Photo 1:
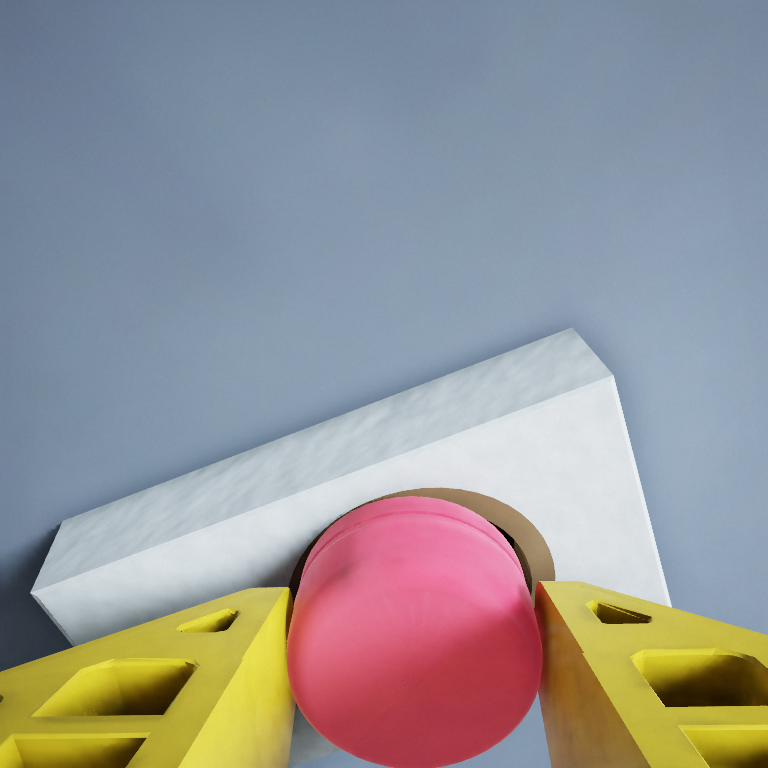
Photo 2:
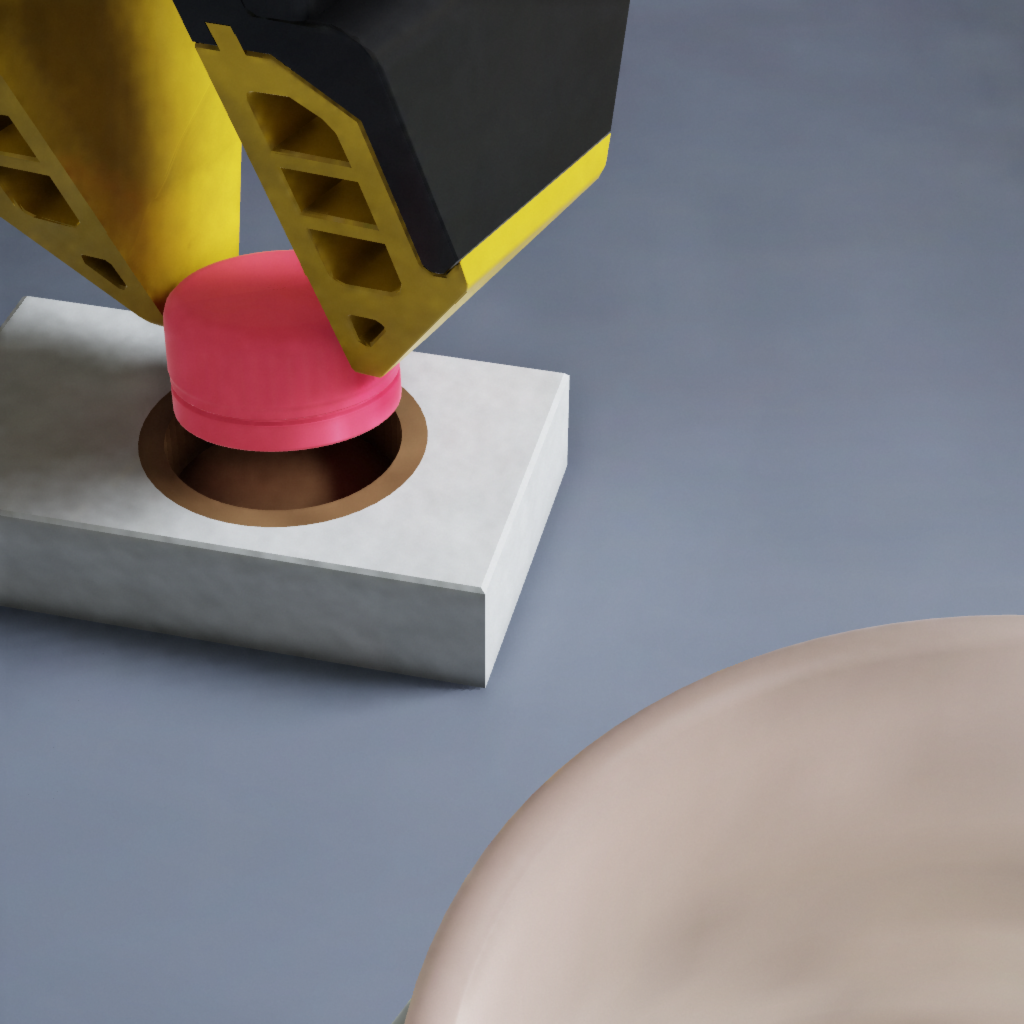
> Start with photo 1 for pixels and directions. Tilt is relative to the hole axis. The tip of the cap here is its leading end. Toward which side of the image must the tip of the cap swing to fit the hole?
Left
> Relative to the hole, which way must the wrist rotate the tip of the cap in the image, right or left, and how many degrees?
Left, 6 degrees
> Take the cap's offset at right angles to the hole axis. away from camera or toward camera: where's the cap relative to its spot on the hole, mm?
toward camera, 4.1 mm
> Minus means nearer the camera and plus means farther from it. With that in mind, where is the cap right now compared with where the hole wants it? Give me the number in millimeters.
-4.1 mm
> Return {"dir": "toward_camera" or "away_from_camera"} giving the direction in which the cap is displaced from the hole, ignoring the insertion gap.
{"dir": "toward_camera"}
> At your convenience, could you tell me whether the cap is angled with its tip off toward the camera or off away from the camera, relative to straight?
Away
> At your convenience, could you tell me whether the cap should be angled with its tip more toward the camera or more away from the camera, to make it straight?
Toward
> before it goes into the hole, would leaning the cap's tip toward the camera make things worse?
no
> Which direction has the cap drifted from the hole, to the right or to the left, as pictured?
It has drifted to the left.
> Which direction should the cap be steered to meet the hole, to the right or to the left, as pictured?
It should be steered to the right.
